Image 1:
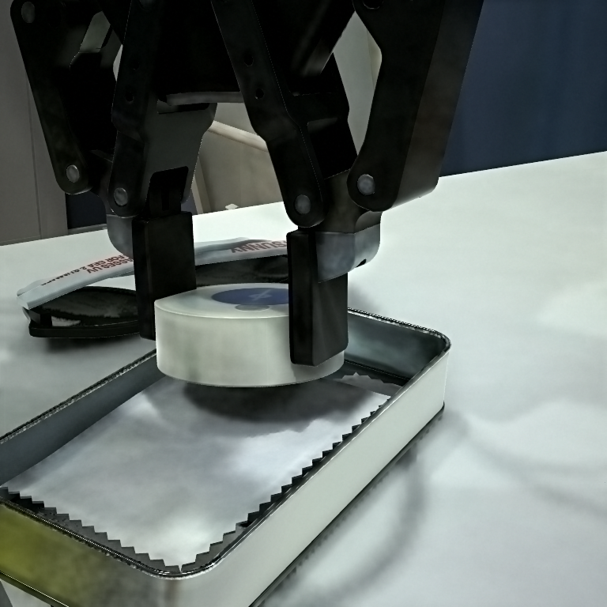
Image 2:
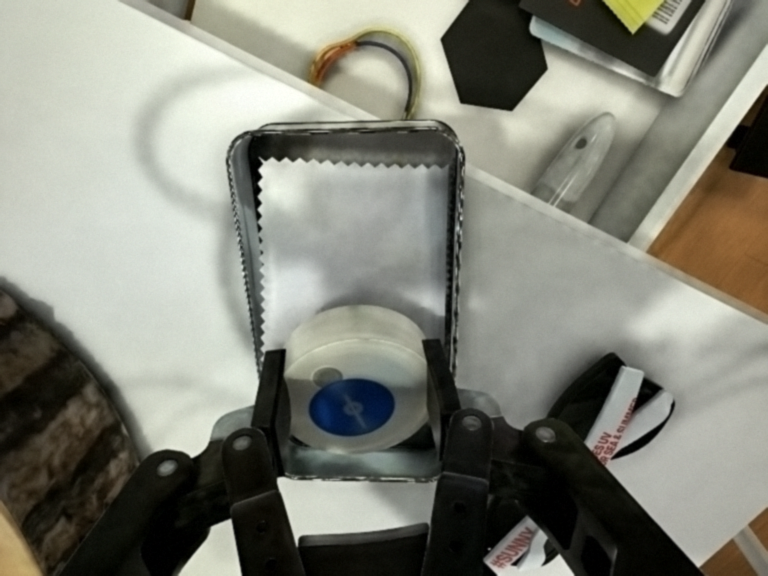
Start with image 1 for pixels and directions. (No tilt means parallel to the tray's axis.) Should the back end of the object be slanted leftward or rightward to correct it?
It should be slanted rightward.
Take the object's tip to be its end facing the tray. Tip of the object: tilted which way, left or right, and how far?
2° to the right
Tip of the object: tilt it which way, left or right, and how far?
2° to the left
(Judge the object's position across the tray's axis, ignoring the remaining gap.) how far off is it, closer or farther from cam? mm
farther, 8.2 mm
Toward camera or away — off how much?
8.2 mm away from the camera.
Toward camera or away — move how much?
8.2 mm toward the camera.
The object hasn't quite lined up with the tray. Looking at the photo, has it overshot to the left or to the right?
It has overshot to the right.
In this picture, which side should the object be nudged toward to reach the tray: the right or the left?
It should be nudged toward the left.
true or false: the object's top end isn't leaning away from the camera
false
